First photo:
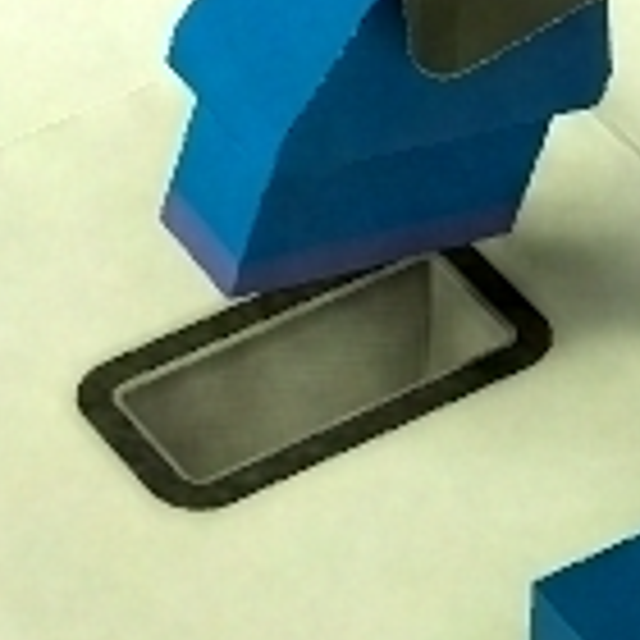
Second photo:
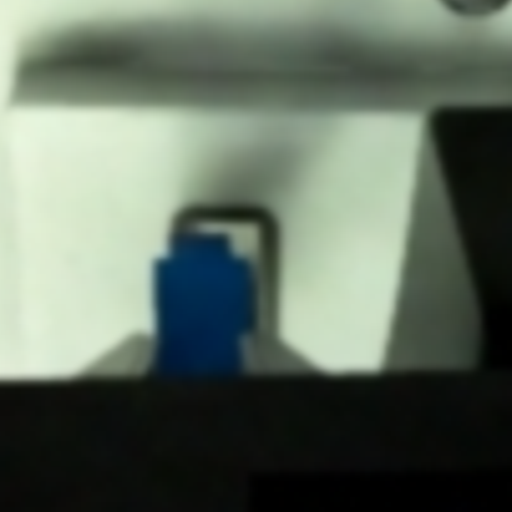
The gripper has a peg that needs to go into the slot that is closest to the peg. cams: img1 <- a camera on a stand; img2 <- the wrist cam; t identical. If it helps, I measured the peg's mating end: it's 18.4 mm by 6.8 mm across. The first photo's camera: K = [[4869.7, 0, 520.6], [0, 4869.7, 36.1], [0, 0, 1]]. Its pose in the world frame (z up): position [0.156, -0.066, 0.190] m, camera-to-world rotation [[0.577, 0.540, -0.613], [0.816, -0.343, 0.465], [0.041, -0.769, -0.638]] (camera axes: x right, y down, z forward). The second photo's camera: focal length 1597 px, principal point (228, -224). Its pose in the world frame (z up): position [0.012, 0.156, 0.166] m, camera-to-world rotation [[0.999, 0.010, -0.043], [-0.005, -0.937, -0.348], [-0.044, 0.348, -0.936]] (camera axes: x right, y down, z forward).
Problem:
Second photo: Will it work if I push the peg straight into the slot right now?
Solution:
No. Tilt the peg's back end 3 deg left and 14 deg to the far side, pivoting on its leading end. Shift the peg 2.6 mm right and 2.6 mm to the far side. Then guide it straight in.

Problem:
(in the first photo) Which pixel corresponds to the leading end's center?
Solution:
(337, 226)

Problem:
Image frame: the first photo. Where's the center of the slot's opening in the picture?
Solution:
(316, 364)

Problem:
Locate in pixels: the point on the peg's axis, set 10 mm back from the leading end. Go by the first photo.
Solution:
(387, 75)

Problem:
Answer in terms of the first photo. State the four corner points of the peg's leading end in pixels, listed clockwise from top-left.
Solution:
(157, 218), (440, 154), (512, 233), (227, 302)

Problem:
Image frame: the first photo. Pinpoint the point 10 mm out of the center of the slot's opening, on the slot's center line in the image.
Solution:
(319, 220)

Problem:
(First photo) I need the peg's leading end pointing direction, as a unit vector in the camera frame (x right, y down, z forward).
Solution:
[-0.28, 0.78, 0.56]

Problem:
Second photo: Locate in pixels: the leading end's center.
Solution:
(200, 312)

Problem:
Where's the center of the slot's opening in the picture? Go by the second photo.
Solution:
(225, 296)

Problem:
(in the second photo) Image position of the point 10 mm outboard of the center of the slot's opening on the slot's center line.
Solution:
(221, 356)

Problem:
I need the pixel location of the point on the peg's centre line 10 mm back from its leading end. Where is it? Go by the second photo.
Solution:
(202, 356)

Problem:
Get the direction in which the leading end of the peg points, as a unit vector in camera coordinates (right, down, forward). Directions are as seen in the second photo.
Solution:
[-0.03, -0.12, 0.99]

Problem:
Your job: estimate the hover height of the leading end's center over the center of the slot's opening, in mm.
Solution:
6.4 mm

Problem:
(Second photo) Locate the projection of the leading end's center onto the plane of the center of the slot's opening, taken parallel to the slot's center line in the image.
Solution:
(203, 275)

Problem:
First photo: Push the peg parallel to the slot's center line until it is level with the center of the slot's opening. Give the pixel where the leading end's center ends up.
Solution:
(335, 317)
